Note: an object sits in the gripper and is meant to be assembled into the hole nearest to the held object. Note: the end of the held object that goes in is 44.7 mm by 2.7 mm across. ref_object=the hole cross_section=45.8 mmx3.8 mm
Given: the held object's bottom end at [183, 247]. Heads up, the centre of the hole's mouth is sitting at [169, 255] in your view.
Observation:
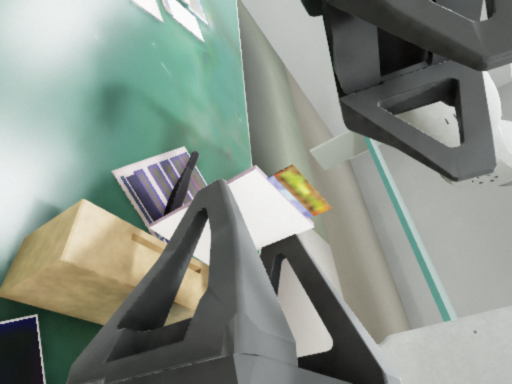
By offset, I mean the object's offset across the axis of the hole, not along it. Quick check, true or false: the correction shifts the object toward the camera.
True
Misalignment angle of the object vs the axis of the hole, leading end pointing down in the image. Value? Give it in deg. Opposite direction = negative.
0
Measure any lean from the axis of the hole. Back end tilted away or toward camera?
toward
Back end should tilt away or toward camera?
away
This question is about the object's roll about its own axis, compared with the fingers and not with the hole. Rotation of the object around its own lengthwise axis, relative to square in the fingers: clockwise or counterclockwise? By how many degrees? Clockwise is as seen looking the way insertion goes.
5 deg clockwise
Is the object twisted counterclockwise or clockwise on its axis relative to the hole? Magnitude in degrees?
6 deg clockwise
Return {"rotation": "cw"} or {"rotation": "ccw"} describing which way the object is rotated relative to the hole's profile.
{"rotation": "cw"}
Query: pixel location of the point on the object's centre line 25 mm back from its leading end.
[220, 230]
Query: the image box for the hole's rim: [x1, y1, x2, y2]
[131, 232, 200, 274]
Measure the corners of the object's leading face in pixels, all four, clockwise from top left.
[150, 223], [213, 264], [212, 268], [149, 227]
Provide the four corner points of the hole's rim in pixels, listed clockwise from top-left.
[132, 232], [200, 268], [200, 274], [131, 239]
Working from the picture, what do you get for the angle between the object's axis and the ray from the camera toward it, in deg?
48
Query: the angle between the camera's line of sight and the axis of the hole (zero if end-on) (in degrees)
48
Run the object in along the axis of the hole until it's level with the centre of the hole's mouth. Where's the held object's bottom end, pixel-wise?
[177, 250]
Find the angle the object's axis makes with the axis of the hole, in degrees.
3
